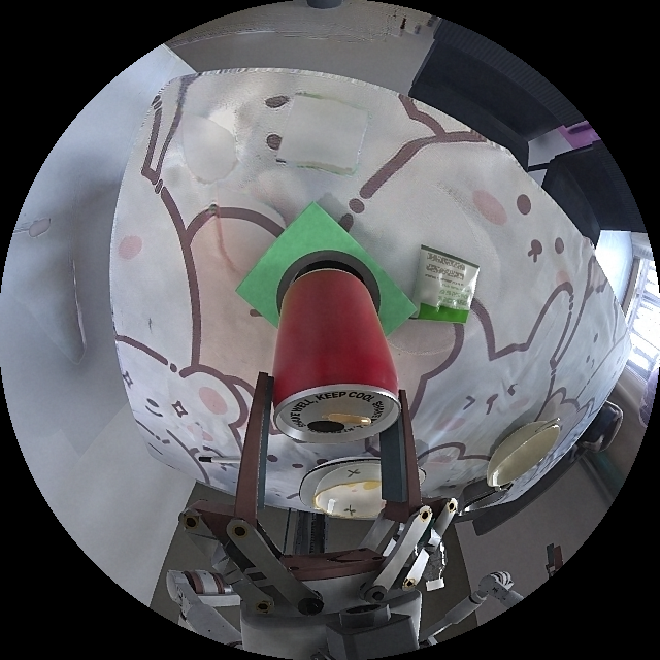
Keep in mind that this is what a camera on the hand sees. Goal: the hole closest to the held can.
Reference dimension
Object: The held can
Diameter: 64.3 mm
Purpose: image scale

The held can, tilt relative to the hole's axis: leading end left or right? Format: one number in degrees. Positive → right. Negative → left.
-7
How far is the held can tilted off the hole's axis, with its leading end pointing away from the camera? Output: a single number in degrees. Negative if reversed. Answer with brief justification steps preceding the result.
If it were straight, the held can would be seen about 18° from end-on
It's seen about 37° from end-on
Its tail end leans 37 - 18 = 19° away from the camera, so its leading end points towards the camera
Answer: -19
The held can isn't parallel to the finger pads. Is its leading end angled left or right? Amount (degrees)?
0°
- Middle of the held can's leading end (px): (326, 306)
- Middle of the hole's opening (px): (328, 302)
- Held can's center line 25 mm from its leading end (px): (329, 330)
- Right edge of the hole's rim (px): (370, 307)
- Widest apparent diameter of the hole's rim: 84 px
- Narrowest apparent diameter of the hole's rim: 80 px
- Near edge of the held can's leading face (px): (332, 268)
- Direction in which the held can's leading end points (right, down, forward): [-0.07, -0.67, 0.74]
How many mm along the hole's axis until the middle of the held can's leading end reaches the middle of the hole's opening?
Hard to tell from this far: probably 0 to 19 mm. A closer look would help.
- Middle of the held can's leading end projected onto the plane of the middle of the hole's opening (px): (327, 302)
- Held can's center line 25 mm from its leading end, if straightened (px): (325, 319)
